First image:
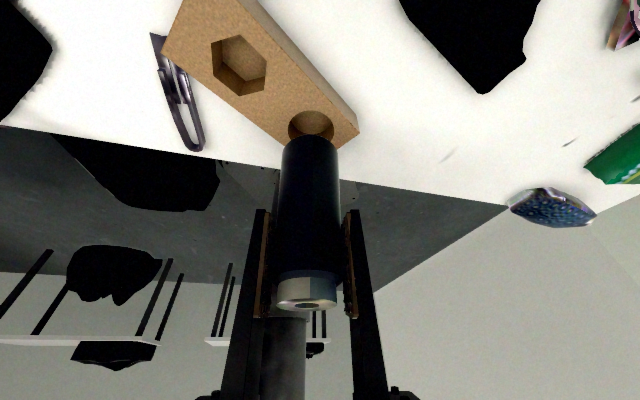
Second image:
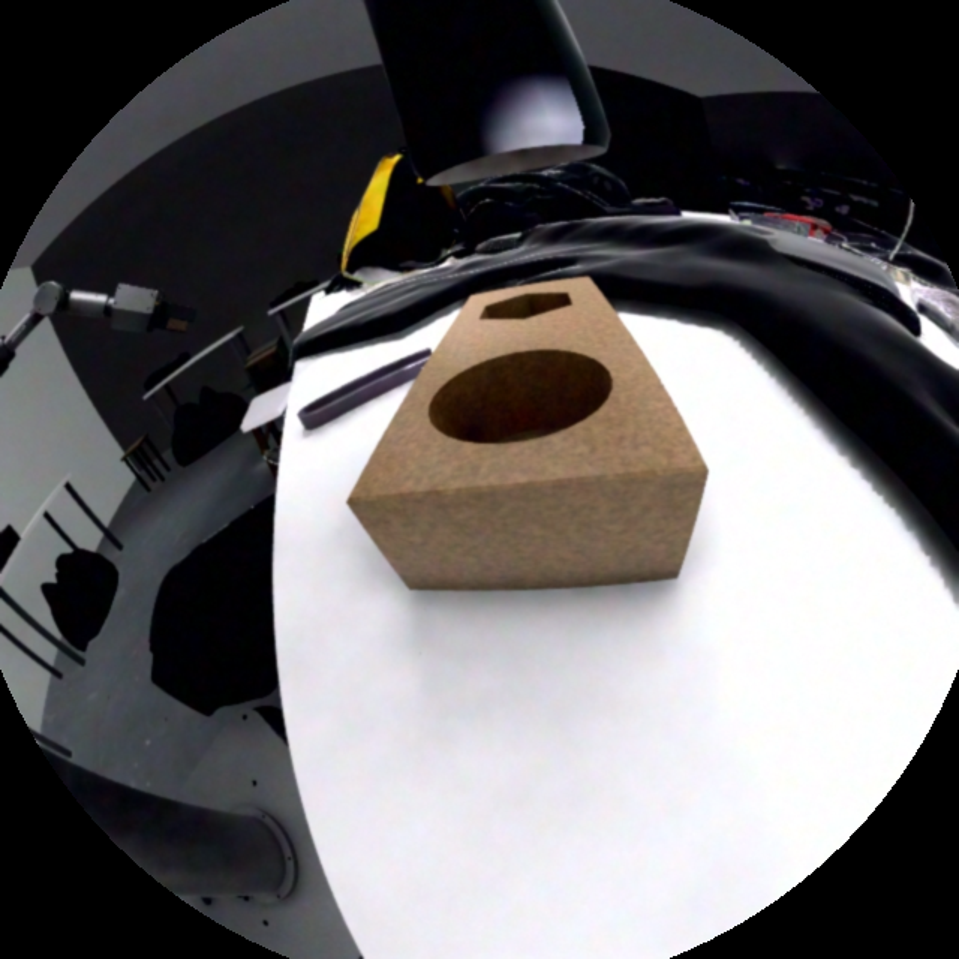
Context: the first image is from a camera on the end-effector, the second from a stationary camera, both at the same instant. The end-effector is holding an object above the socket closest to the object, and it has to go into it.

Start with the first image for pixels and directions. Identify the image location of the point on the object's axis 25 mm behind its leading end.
[310, 181]
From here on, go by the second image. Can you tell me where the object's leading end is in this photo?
[515, 163]
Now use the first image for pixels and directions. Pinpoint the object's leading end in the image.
[310, 155]
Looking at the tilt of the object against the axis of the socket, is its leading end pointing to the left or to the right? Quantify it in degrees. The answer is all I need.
0°
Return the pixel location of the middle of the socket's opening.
[311, 132]
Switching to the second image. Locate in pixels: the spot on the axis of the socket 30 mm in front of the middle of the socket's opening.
[486, 257]
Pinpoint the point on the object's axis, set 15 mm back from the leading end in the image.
[497, 103]
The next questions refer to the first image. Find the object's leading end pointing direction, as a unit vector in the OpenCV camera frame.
[-0.02, -0.80, 0.60]
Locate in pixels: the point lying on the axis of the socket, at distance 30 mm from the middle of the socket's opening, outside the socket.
[310, 153]
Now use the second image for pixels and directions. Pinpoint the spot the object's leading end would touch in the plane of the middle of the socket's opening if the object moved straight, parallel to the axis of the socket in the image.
[558, 363]
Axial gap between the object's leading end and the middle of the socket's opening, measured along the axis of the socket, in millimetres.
49 mm
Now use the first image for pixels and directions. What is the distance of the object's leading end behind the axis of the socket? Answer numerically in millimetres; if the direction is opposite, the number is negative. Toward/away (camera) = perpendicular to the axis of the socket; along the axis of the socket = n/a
-14
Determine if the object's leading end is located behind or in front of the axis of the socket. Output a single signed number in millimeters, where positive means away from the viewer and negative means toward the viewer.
-14
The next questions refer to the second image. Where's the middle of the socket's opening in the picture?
[518, 386]
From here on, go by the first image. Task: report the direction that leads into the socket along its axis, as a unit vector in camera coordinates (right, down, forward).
[-0.01, -0.79, 0.61]
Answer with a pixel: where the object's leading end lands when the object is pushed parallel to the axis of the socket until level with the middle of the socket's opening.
[311, 118]
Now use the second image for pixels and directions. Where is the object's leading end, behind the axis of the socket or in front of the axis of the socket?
Behind
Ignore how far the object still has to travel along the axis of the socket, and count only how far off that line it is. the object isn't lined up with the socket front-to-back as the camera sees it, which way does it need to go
forward, toward the camera
